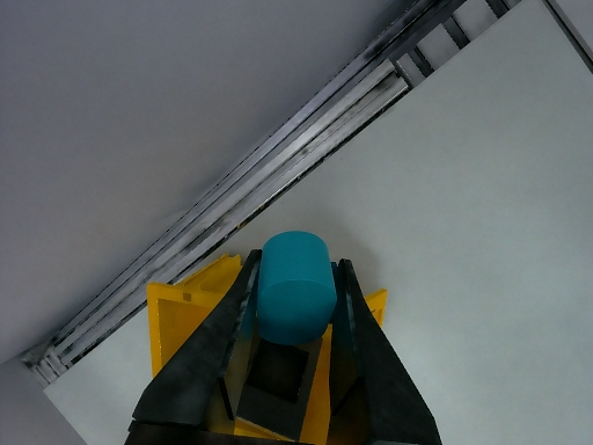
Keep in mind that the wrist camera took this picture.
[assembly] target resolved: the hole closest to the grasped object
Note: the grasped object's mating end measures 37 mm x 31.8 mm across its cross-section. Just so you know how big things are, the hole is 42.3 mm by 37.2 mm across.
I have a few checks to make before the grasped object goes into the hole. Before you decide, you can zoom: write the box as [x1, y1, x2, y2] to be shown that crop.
[130, 175, 400, 445]
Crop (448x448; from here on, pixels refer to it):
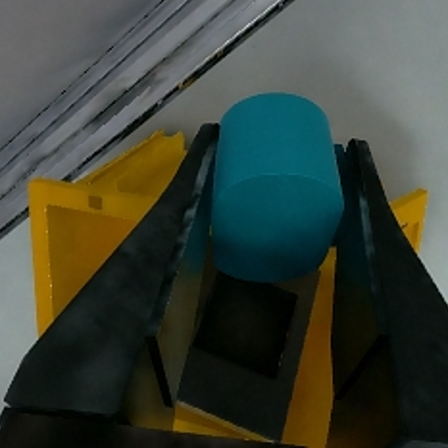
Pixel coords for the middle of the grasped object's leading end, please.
(264, 240)
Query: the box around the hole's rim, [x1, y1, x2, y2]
[187, 266, 298, 380]
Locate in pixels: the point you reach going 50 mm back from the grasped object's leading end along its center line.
(277, 159)
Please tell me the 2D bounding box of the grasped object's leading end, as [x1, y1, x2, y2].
[243, 204, 285, 282]
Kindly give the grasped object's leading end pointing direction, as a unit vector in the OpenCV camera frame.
[-0.10, 0.76, 0.64]
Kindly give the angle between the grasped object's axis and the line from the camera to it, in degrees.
29 degrees
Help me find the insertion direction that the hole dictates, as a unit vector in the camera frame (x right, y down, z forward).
[-0.09, 0.71, 0.70]
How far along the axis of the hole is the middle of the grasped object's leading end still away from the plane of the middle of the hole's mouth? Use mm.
Hard to tell from this far: roughly 51 to 75 mm. A closer look would help.
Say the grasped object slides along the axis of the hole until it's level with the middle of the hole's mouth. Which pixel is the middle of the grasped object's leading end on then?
(255, 297)
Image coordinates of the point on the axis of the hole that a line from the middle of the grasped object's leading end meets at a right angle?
(251, 265)
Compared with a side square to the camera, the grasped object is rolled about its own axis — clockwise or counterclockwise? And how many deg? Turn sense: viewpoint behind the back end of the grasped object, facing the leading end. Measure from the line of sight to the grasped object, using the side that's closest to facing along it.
Counterclockwise, 10 degrees
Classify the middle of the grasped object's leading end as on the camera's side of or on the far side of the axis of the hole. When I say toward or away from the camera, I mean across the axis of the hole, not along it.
Far side
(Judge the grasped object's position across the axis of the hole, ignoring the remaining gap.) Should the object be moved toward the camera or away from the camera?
toward the camera
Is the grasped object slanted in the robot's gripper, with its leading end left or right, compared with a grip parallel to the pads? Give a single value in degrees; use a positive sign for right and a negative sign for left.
-1
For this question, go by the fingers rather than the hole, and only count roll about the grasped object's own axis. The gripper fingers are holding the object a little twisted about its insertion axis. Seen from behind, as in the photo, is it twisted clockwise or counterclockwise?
Counterclockwise
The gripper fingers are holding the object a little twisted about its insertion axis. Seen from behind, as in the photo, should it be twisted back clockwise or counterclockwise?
Clockwise
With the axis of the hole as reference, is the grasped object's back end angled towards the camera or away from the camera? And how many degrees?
Away, 4 degrees
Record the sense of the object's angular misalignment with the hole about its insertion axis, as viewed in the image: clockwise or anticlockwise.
anticlockwise
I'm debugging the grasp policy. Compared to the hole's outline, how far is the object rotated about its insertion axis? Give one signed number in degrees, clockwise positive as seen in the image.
-19°
